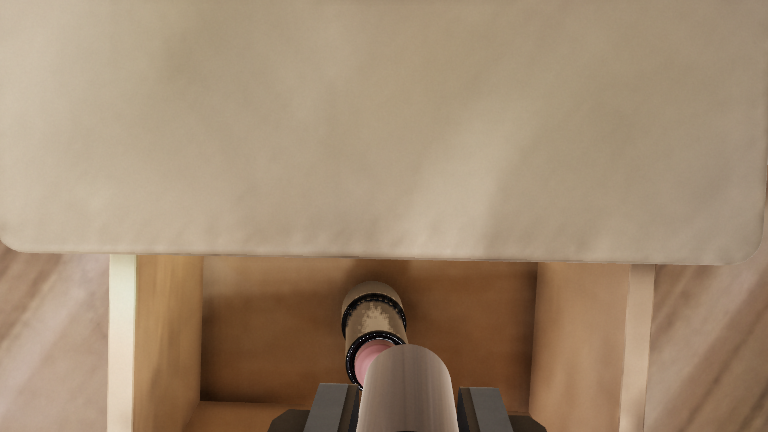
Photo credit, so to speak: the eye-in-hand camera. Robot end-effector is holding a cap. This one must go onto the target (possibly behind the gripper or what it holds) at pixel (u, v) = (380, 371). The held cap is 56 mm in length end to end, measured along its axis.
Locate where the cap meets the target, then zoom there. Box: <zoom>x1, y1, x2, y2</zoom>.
<zoom>370, 302, 500, 432</zoom>
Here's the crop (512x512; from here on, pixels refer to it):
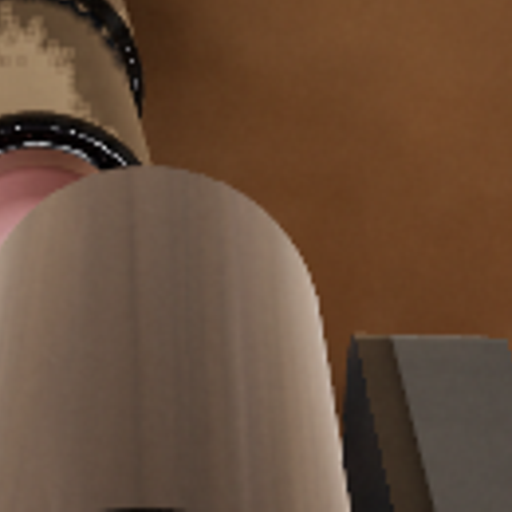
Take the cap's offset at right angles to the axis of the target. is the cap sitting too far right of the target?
yes
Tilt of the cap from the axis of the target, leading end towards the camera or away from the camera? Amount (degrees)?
Away, 1°
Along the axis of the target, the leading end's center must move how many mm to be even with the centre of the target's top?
15.2 mm
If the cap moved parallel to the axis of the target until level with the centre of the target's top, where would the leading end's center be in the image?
(132, 261)
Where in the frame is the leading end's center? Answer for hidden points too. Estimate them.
(147, 335)
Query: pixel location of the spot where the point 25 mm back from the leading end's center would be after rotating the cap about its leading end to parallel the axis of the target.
(180, 486)
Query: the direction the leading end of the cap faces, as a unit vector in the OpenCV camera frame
[0.03, -0.08, 1.00]
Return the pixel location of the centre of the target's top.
(39, 274)
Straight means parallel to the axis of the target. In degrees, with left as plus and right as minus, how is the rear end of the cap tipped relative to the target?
+3°
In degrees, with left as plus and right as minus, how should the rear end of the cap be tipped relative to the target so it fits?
-3°
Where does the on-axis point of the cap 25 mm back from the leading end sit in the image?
(148, 483)
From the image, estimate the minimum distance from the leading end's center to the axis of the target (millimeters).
5.4 mm
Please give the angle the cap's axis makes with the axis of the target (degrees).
3°
